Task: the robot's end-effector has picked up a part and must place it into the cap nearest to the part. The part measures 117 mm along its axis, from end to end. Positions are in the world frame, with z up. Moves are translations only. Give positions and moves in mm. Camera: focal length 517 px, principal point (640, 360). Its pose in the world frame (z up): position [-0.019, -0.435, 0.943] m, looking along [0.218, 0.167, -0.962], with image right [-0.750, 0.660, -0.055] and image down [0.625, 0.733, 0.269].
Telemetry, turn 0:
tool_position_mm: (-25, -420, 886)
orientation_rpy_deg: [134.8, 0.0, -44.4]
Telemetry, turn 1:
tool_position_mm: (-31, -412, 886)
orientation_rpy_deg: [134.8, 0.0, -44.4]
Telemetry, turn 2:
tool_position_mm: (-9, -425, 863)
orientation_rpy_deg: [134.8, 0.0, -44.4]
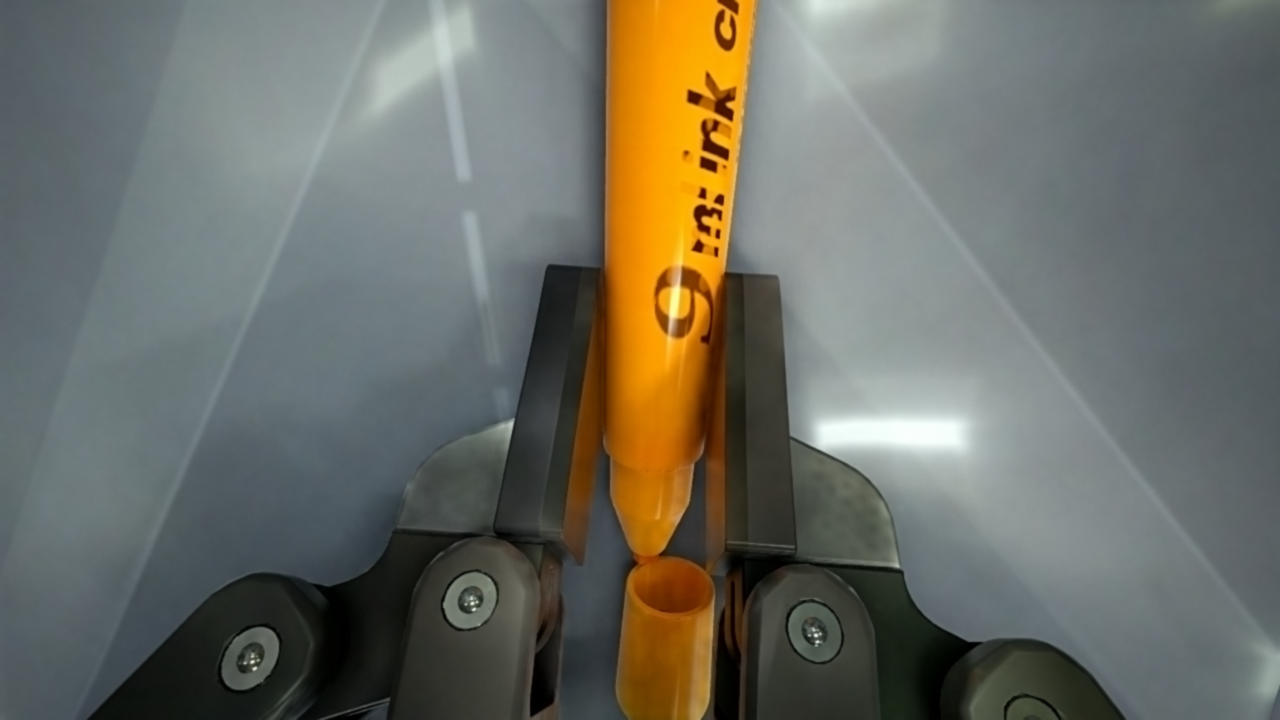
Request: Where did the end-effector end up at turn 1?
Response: (-31, -412, 886)
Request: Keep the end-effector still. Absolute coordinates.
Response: (-9, -425, 863)
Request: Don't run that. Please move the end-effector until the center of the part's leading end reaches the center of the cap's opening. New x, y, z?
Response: (-11, -421, 866)
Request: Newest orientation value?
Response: [134.8, 0.0, -44.4]
